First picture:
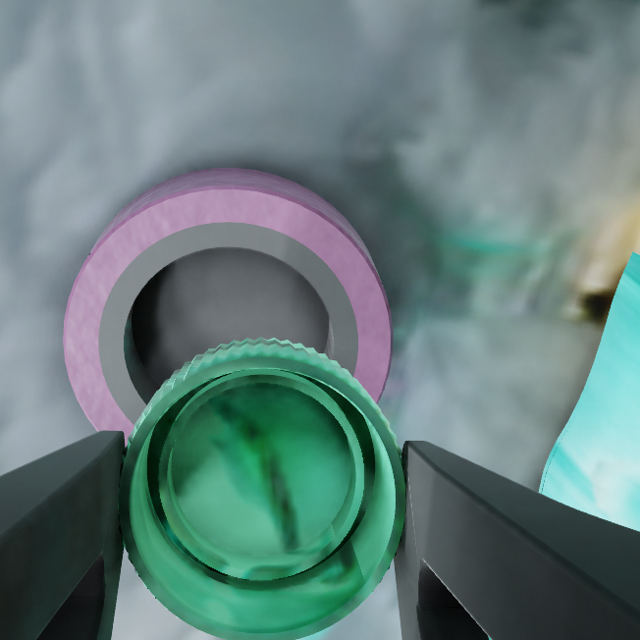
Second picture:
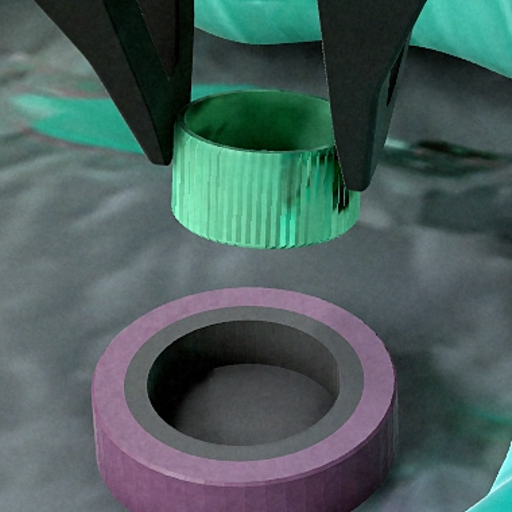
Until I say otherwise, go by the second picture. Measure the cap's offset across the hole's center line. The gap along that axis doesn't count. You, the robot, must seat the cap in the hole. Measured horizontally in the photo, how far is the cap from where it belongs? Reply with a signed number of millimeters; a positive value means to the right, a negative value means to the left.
+4.9 mm

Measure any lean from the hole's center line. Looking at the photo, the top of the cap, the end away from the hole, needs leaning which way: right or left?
left

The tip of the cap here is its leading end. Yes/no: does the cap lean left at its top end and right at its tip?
no

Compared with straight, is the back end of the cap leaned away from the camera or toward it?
Away from the camera

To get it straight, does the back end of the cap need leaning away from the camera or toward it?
Toward the camera

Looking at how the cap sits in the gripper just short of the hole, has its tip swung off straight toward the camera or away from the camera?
Its tip has swung 16° toward the camera.

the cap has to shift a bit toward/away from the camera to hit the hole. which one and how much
away, 1.2 mm

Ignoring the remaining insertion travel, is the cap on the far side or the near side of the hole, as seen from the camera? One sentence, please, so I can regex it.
It is on the near side.
